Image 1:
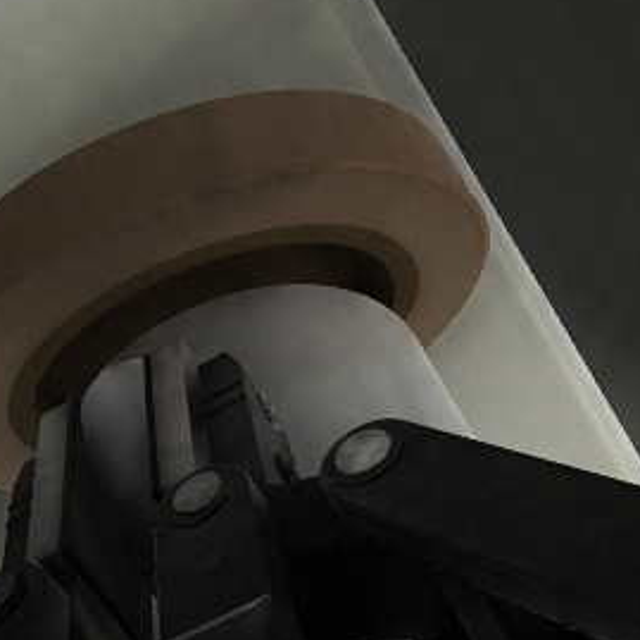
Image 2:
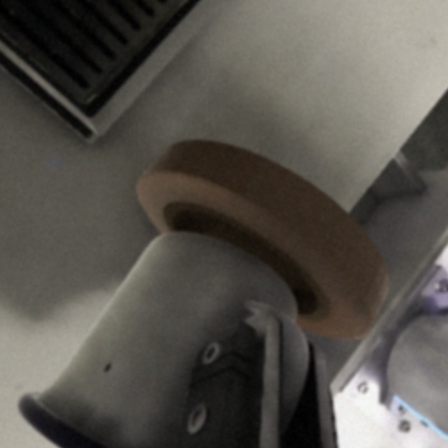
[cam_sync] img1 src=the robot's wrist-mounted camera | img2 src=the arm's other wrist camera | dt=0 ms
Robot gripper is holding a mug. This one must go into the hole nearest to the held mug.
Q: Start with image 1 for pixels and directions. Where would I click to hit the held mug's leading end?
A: (241, 407)

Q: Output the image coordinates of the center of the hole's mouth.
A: (218, 361)

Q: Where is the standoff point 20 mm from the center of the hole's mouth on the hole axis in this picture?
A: (251, 442)

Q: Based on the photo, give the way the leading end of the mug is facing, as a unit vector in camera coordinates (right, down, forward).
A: [-0.24, -0.66, 0.71]

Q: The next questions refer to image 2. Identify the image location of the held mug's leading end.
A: (222, 279)

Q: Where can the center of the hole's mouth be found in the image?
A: (239, 266)

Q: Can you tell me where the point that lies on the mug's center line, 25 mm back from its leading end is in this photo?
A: (200, 323)

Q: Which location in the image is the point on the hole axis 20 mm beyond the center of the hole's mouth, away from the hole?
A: (217, 300)

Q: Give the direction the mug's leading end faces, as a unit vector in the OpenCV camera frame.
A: [0.40, -0.75, 0.53]

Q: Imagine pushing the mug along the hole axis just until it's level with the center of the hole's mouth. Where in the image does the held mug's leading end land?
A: (231, 265)

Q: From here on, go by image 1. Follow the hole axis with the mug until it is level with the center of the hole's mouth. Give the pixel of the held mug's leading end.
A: (228, 373)

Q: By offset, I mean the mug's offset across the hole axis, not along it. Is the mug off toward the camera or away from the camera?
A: away from the camera

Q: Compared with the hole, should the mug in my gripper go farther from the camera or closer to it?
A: It should go closer to the camera.

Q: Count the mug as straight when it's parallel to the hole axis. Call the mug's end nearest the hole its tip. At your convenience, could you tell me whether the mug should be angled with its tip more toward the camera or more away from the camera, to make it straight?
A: Toward

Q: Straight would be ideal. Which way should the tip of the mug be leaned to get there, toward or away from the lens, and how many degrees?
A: Toward the lens, 13°
